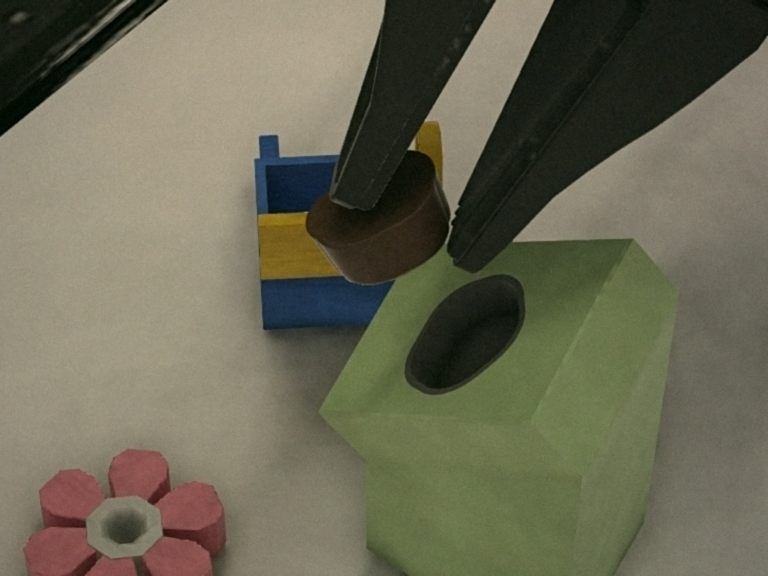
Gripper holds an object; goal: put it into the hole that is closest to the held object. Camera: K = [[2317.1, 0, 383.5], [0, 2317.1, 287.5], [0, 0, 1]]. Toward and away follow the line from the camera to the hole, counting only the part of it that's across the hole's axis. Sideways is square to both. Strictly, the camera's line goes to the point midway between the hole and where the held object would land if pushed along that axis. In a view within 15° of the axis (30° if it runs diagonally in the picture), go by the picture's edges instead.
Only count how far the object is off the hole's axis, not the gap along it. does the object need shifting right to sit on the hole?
no
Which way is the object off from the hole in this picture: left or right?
right
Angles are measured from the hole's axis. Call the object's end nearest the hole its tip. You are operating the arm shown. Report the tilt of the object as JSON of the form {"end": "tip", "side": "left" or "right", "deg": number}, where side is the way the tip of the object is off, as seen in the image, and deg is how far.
{"end": "tip", "side": "left", "deg": 12}
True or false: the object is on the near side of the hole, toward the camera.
True
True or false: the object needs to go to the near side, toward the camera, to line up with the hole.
False
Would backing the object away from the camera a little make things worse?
No
